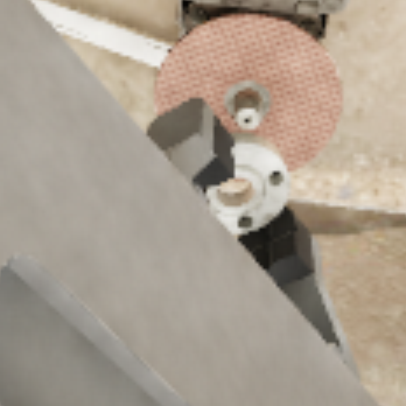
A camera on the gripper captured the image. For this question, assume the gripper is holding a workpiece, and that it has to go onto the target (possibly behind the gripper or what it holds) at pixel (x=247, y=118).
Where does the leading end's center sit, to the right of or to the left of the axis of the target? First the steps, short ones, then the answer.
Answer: Leading end at (232, 178), target at (247, 118)
Gap along the axis ≈ 35.5 mm
Pushed straight on, it lands at (235, 112)
Its miss has a component of 12.7 px to the left
Scale that way ≈ 3.1 px/mm
Offset = 12.7 / 3.1 = 4.1 mm
So: Left
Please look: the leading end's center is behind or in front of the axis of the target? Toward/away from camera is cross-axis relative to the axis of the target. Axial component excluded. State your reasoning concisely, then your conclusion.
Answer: Leading end at (232, 178), target at (247, 118)
Gap along the axis ≈ 35.5 mm
Pushed straight on, it lands at (235, 112)
Its miss has a component of 6.4 px toward the viewer
Scale that way ≈ 2.73 px/mm
Offset = 6.4 / 2.73 = 2.3 mm
So: In front
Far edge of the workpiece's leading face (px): (231, 222)
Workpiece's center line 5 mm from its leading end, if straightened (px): (232, 189)
